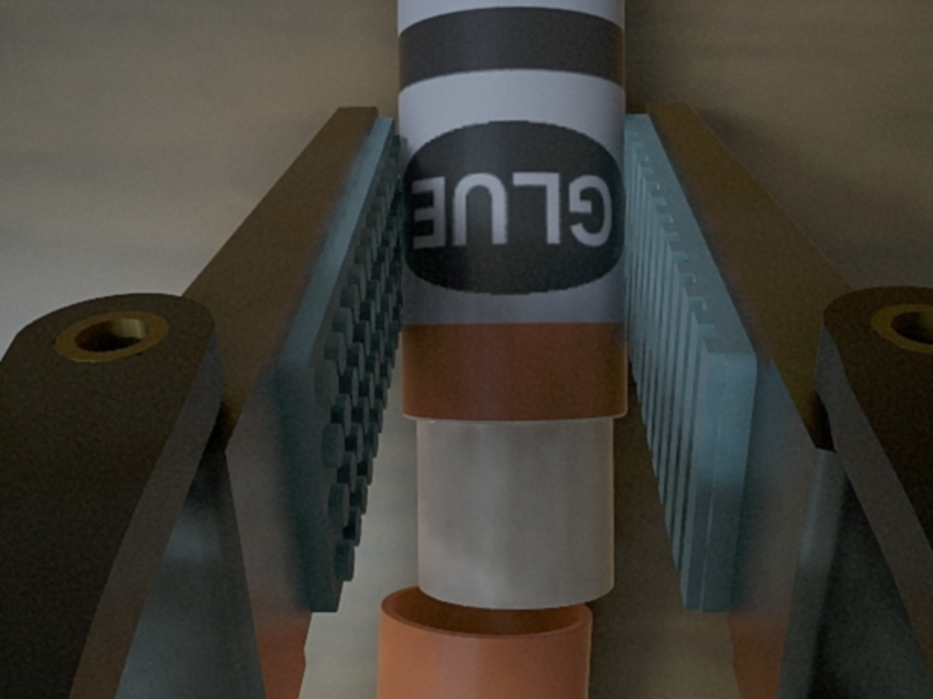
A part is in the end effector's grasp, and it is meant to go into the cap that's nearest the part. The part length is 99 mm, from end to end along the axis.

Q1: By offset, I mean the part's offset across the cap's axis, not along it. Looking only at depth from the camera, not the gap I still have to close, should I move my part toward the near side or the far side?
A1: Toward the far side.
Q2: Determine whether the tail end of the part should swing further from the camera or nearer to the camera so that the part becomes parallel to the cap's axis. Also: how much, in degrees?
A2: Further, 1°
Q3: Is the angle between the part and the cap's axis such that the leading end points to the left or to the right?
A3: Right
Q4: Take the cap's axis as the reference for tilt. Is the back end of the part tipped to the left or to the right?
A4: left
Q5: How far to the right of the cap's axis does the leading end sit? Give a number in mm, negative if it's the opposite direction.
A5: +3.4
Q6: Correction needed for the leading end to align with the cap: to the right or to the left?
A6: Left
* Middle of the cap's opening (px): (486, 606)
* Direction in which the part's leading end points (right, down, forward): [0.01, 1.00, 0.02]
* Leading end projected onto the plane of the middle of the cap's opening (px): (514, 621)
